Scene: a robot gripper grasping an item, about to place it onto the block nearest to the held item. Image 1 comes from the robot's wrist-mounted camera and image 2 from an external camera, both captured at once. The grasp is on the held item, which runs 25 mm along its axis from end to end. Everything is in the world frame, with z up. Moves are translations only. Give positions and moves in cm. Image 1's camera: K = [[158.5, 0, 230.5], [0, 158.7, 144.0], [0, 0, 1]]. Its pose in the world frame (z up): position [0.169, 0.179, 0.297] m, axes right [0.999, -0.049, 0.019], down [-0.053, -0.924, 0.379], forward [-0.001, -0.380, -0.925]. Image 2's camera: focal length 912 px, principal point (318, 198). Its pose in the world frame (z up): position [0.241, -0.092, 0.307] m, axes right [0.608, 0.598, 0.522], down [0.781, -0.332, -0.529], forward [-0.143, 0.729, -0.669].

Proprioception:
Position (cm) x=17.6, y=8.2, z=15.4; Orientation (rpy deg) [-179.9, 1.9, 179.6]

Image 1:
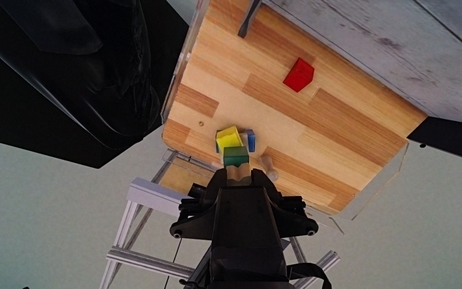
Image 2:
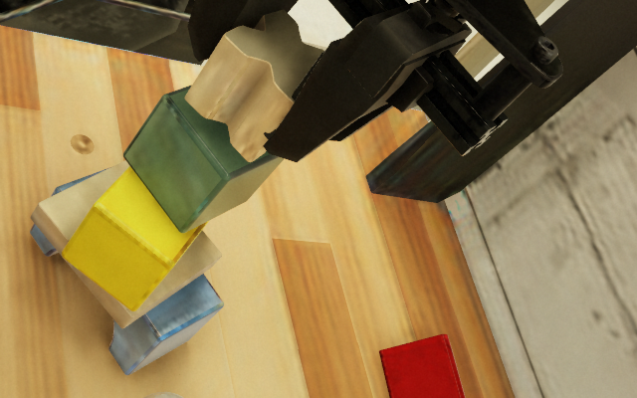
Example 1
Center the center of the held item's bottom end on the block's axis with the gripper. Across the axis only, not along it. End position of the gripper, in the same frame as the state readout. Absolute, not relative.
x=17.4, y=8.5, z=15.4
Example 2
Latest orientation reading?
[-179.9, 1.9, 179.6]
